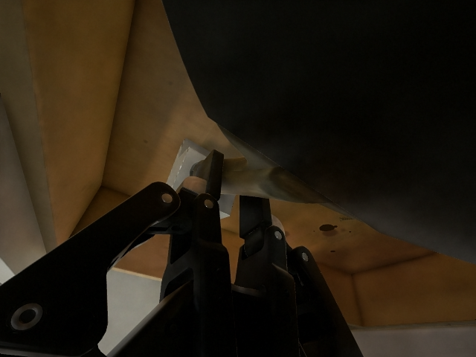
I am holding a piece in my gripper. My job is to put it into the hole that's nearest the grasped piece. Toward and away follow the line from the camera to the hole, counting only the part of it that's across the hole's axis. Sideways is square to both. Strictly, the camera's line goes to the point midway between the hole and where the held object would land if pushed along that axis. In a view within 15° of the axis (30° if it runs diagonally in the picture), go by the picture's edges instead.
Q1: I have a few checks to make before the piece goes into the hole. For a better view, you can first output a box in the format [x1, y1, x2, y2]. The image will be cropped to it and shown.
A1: [150, 10, 340, 200]
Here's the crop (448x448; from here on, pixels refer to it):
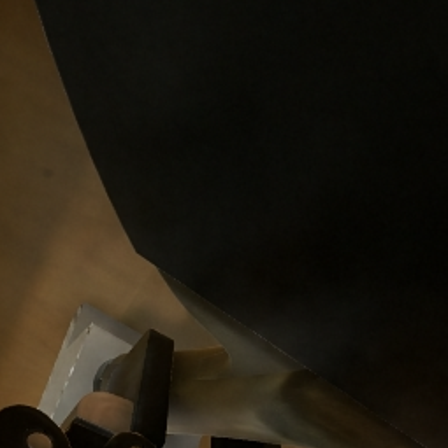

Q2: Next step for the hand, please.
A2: Swing the piece's tail end 12° up in the image and 14° away from the camera, pivoting on its leading end. Then push it straight in.
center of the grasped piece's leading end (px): x=146, y=393
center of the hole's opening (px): x=139, y=397
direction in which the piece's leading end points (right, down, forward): [-0.49, -0.01, 0.87]
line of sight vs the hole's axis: 32°
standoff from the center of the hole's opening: 0.5 cm
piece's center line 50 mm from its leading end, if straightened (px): x=237, y=335
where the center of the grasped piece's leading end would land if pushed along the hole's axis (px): x=140, y=397
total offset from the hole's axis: 0.0 cm
